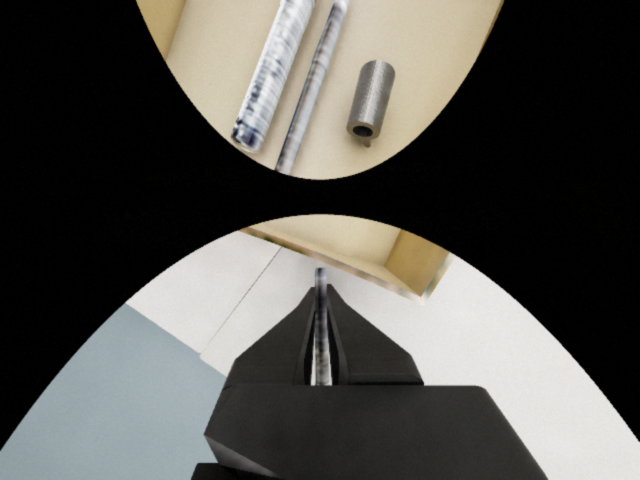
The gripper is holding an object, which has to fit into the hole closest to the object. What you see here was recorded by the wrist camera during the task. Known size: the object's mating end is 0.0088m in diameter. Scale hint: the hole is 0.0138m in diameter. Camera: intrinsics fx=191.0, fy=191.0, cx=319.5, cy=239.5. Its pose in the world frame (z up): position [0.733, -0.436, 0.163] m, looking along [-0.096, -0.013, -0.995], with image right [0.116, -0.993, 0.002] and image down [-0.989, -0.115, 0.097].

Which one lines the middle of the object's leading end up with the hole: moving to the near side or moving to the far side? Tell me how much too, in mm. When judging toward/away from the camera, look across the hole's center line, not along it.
7.7 mm to the far side
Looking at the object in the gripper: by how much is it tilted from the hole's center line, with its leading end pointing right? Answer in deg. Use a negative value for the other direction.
-15
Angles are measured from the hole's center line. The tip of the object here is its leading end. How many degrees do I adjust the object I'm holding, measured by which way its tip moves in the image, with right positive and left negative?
15°
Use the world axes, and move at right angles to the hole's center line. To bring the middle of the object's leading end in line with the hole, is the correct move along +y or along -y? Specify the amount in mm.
5.3 mm -y
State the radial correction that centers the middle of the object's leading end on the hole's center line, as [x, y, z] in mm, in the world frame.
[-0.7, -5.3, -7.3]
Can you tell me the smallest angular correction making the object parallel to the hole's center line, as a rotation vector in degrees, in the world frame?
[-1, -5, -15]
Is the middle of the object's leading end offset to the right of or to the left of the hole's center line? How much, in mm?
4.8 mm left
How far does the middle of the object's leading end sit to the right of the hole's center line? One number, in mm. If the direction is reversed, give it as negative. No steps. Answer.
-4.8
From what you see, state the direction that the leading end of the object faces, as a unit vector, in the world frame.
[0.99, 0.13, -0.08]
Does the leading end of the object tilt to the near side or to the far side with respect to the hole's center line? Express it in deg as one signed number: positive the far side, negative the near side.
3
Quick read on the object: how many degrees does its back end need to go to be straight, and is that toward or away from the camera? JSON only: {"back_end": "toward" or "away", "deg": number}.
{"back_end": "away", "deg": 3}
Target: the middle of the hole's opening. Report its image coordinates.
(362, 131)
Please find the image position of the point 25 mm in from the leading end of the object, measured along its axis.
(321, 303)
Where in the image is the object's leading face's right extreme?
(326, 267)
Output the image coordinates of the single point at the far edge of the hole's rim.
(361, 136)
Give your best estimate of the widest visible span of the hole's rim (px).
21
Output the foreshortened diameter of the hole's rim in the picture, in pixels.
10
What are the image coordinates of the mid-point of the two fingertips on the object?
(321, 293)
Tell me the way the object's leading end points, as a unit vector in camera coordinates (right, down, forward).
[-0.02, -1.00, -0.02]
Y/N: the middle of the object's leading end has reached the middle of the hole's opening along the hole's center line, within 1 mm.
no
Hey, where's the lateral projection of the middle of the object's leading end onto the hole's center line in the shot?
(327, 266)
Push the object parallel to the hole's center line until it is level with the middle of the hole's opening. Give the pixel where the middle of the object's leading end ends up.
(357, 124)
